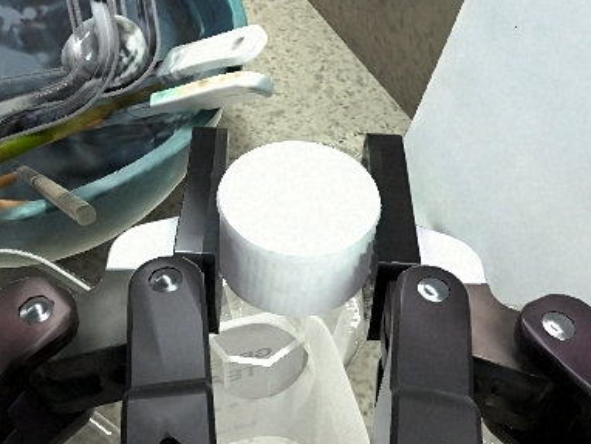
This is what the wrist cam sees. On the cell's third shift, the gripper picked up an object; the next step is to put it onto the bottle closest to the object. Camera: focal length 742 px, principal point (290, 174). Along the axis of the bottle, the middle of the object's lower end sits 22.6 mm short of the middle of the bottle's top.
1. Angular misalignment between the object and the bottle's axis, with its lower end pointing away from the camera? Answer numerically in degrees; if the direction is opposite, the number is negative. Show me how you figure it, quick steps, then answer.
Lower end at (293, 253)
10 mm back along its center line: (297, 219)
If it were straight, that would be at (296, 222)
The difference has a component of 3.7 px away from the camera
At about 4.22 px/mm, that's 3.7 / 4.22 = 0.9 mm
Its rear end leans asin(0.9 / 10) = 5° that way, so its lower end points towards the camera
Answer: -5
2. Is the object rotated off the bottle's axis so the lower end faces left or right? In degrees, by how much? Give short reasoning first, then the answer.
Lower end at (293, 253)
10 mm back along its center line: (297, 219)
If it were straight, that would be at (296, 222)
The difference has a component of 0.8 px right
At about 5.34 px/mm, that's 0.8 / 5.34 = 0.1 mm
Its rear end leans asin(0.1 / 10) = 1° that way, so its lower end points left
Answer: Left, 1°
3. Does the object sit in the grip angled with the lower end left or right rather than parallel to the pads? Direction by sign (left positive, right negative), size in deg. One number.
0
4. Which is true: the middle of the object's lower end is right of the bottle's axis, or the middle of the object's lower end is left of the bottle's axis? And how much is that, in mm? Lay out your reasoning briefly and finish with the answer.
Lower end at (293, 253), bottle at (253, 315)
Gap along the axis ≈ 22.6 mm
Pushed straight on, it lands at (289, 313)
Its miss has a component of 35.0 px right
Scale that way ≈ 4.56 px/mm
Offset = 35.0 / 4.56 = 7.7 mm
Answer: Right, 7.7 mm
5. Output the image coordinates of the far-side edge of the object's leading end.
(294, 198)
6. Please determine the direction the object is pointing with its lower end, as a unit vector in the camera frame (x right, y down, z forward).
[-0.06, 0.72, 0.69]
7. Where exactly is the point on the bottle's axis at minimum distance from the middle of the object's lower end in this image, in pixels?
(254, 255)
